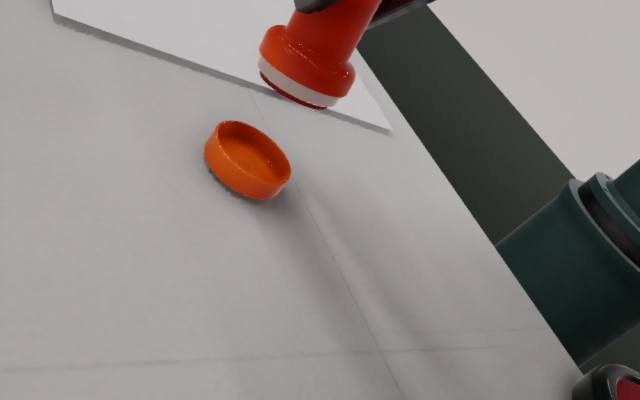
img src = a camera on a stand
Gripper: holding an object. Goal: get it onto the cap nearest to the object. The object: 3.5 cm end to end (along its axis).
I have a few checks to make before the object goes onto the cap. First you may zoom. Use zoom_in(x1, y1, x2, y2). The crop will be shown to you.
zoom_in(140, 10, 440, 310)
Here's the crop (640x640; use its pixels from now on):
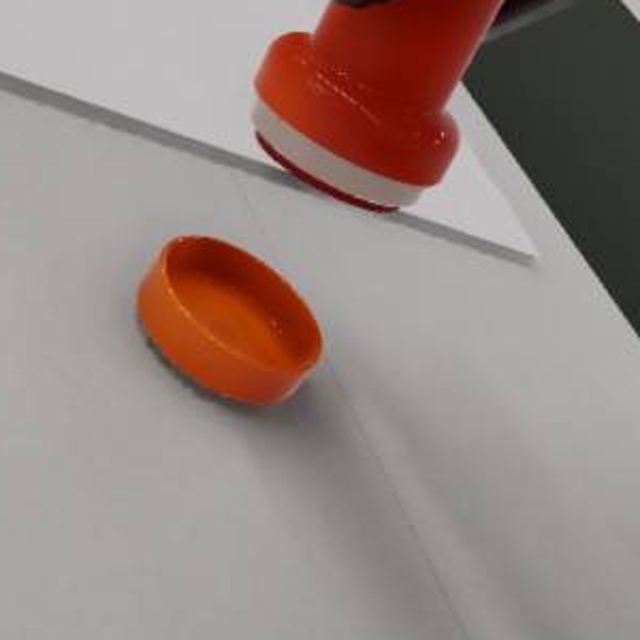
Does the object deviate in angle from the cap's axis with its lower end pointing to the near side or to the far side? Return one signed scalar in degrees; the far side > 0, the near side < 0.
-5
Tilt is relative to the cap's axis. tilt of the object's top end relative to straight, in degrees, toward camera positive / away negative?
-5°
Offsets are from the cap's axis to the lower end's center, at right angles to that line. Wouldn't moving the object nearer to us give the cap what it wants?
No
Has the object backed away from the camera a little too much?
No
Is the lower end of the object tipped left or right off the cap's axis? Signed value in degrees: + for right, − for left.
9
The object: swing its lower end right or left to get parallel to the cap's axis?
Left
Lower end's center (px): (328, 167)
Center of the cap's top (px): (244, 300)
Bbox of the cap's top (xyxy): [161, 233, 324, 372]
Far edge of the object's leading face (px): (344, 149)
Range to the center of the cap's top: 17.1 cm
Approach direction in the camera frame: [-0.58, 0.66, 0.48]
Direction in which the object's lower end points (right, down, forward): [-0.47, 0.78, 0.41]
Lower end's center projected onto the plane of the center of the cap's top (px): (231, 296)
